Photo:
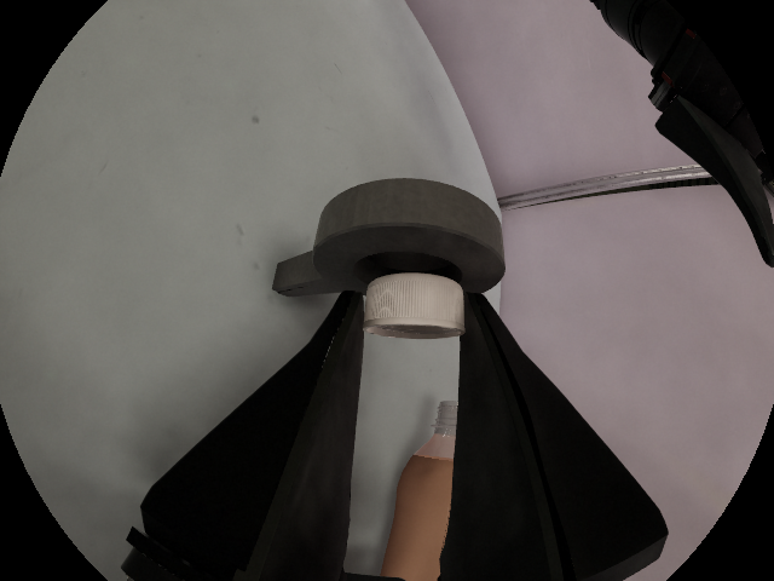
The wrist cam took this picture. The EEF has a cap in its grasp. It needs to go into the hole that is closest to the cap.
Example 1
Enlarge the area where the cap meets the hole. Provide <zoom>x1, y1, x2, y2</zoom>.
<zoom>320, 190, 520, 390</zoom>
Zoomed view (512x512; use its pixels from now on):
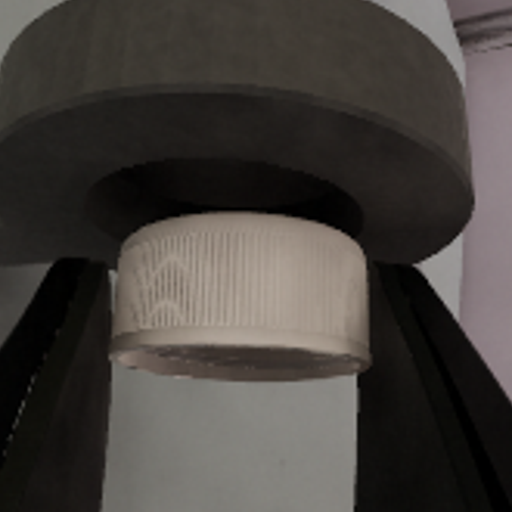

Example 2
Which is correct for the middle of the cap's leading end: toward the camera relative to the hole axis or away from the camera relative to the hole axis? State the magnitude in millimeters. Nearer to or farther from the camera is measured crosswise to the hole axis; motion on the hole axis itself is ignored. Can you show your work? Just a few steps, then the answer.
Leading end at (243, 250), hole at (223, 220)
Gap along the axis ≈ 1.9 mm
Pushed straight in, it lands at (243, 235)
Its miss has a component of 13.4 px away from the camera
Scale that way ≈ 3.02 px/mm
Offset = 13.4 / 3.02 = 4.4 mm
=> away, 4.4 mm

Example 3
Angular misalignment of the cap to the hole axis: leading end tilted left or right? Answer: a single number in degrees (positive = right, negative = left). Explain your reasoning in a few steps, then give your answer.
Leading end at (243, 250)
10 mm back along its center line: (240, 332)
If it were straight, that would be at (237, 331)
The difference has a component of 2.5 px right
At about 8.61 px/mm, that's 2.5 / 8.61 = 0.3 mm
Its tail end leans asin(0.3 / 10) = 2° that way, so its leading end points left
=> -2

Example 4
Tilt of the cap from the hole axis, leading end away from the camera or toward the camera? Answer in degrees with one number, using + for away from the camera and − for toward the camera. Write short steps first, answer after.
Leading end at (243, 250)
10 mm back along its center line: (240, 332)
If it were straight, that would be at (237, 331)
The difference has a component of 0.6 px away from the camera
At about 1.88 px/mm, that's 0.6 / 1.88 = 0.3 mm
Its tail end leans asin(0.3 / 10) = 2° that way, so its leading end points toward the camera
=> -2

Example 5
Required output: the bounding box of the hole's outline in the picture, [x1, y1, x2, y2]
[84, 157, 365, 265]

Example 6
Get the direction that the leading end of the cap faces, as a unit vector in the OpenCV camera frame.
[0.06, -0.96, 0.28]

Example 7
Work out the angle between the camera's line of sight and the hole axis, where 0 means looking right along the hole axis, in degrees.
69°

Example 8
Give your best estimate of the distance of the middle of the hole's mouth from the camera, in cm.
8.2 cm

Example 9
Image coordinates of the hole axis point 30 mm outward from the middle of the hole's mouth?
(203, 487)

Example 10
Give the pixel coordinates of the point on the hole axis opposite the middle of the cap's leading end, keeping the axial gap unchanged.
(222, 236)
